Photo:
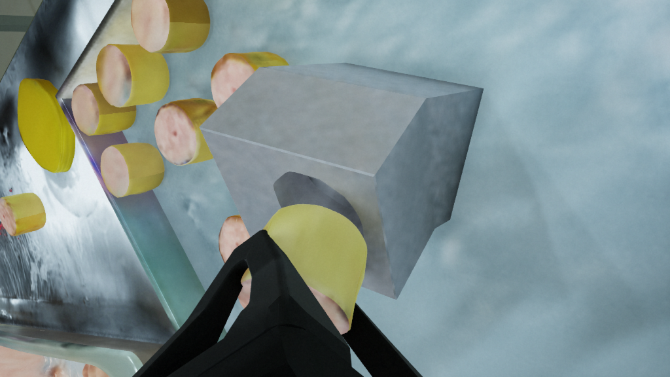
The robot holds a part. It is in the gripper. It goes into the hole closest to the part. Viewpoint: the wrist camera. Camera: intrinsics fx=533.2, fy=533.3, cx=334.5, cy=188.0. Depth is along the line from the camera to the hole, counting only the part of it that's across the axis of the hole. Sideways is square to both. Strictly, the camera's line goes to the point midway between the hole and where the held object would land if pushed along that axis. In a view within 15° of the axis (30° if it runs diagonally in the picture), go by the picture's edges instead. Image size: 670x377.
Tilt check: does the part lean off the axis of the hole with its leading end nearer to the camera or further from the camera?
further
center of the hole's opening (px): (318, 211)
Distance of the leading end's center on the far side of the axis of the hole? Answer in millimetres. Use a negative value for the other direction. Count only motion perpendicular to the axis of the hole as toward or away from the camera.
-6
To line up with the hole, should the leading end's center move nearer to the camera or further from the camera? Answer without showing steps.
further
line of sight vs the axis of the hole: 60°
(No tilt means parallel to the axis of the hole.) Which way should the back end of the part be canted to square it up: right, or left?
It should be canted left.
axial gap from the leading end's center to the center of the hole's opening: 10 mm
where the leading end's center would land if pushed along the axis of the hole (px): (334, 212)
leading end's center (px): (320, 232)
